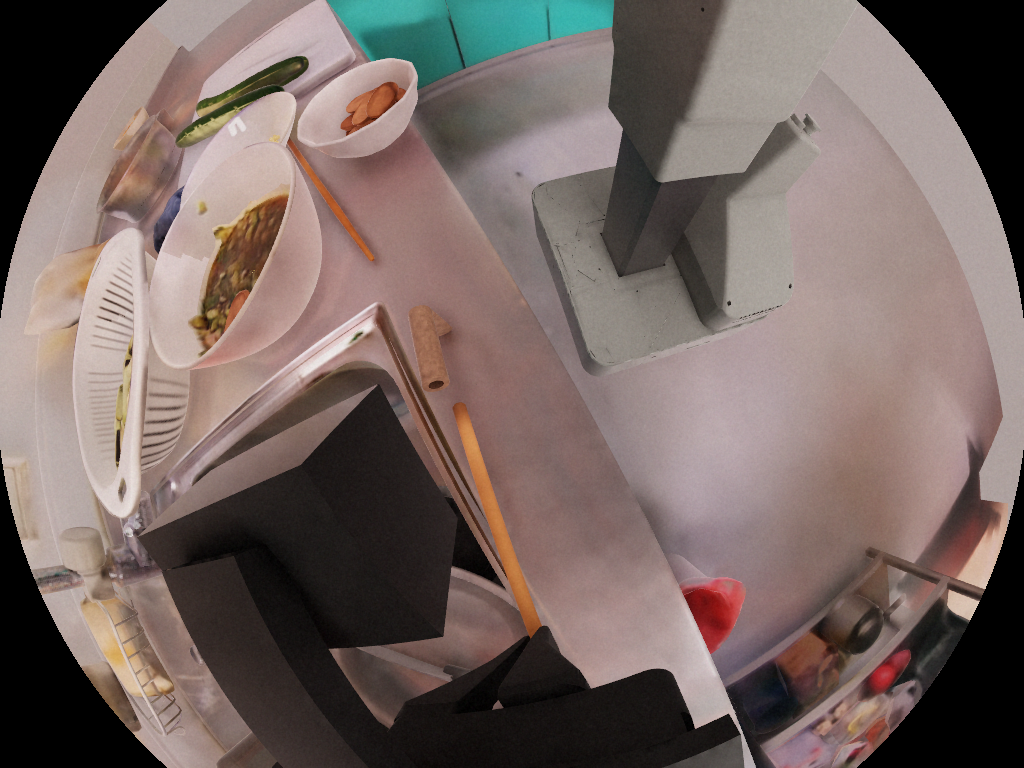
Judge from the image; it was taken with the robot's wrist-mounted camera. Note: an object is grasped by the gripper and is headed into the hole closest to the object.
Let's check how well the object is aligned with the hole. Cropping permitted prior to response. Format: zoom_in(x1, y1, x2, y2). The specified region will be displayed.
zoom_in(410, 370, 510, 470)
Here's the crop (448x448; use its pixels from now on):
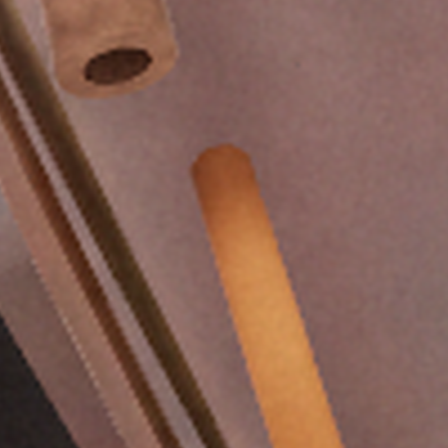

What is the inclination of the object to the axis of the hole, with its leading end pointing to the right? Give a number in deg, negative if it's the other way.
-1.2

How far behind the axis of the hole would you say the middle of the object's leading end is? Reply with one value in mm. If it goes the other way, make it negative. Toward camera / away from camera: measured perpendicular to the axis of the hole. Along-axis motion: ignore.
7.1

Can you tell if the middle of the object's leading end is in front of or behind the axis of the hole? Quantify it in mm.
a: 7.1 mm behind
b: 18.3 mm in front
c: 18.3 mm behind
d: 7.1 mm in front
a

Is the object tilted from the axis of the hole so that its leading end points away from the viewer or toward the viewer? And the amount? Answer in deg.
toward, 1.0 deg
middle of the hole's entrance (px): (117, 66)
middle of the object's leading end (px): (216, 155)
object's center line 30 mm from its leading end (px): (294, 405)
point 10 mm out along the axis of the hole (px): (136, 145)
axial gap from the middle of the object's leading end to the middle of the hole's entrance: 10.2 mm
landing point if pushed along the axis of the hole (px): (195, 77)
